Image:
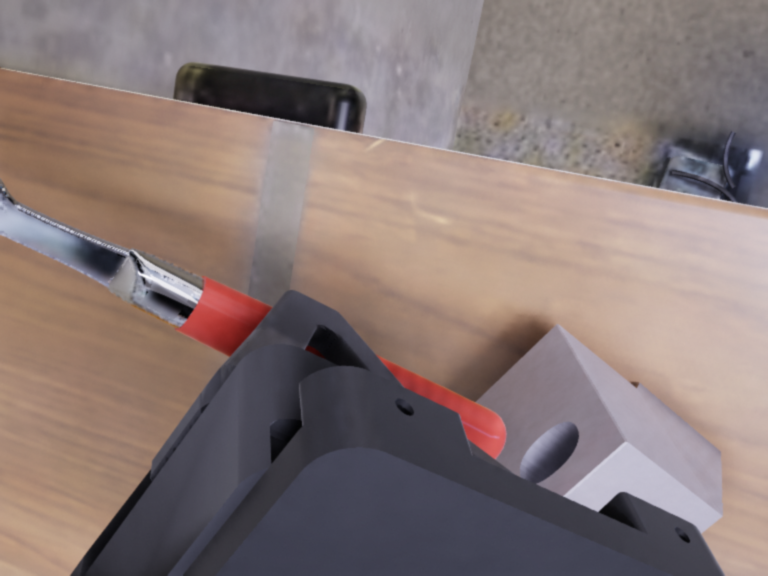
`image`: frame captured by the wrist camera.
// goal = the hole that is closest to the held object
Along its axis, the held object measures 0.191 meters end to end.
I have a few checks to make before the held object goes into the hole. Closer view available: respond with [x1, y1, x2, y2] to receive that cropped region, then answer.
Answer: [460, 350, 640, 530]
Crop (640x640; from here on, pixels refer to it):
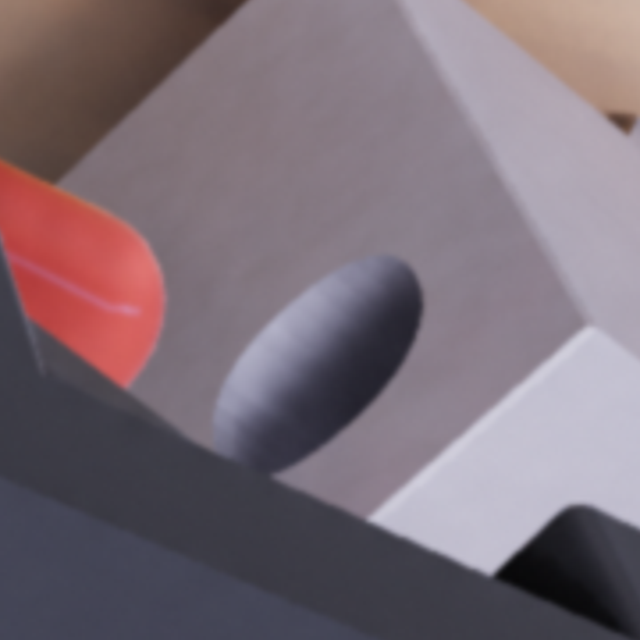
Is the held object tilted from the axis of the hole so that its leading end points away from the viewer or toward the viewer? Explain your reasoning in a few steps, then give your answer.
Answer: Leading end at (120, 354)
10 mm back along its center line: (15, 303)
If it were straight, that would be at (21, 283)
The difference has a component of 4.7 px toward the viewer
At about 7.51 px/mm, that's 4.7 / 7.51 = 0.6 mm
Its rear end leans asin(0.6 / 10) = 3° that way, so its leading end points away from the viewer
Answer: Away
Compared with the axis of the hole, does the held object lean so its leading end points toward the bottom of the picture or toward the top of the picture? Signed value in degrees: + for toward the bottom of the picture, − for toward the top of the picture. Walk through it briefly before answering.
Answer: Leading end at (120, 354)
10 mm back along its center line: (15, 303)
If it were straight, that would be at (21, 283)
The difference has a component of 19.4 px toward the bottom of the picture
At about 14.3 px/mm, that's 19.4 / 14.3 = 1.4 mm
Its rear end leans asin(1.4 / 10) = 8° that way, so its leading end points toward the top of the picture
Answer: -8
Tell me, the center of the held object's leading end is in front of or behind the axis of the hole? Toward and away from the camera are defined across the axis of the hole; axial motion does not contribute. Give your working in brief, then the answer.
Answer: Leading end at (120, 354), hole at (315, 365)
Gap along the axis ≈ 12.2 mm
Pushed straight in, it lands at (237, 436)
Its miss has a component of 23.5 px away from the viewer
Scale that way ≈ 8.42 px/mm
Offset = 23.5 / 8.42 = 2.8 mm
Answer: Behind
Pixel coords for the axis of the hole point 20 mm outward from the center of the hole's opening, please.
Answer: (122, 224)
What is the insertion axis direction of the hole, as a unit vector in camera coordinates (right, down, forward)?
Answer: [0.74, 0.56, 0.36]
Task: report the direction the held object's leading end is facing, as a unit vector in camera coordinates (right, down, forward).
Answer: [0.79, 0.44, 0.42]
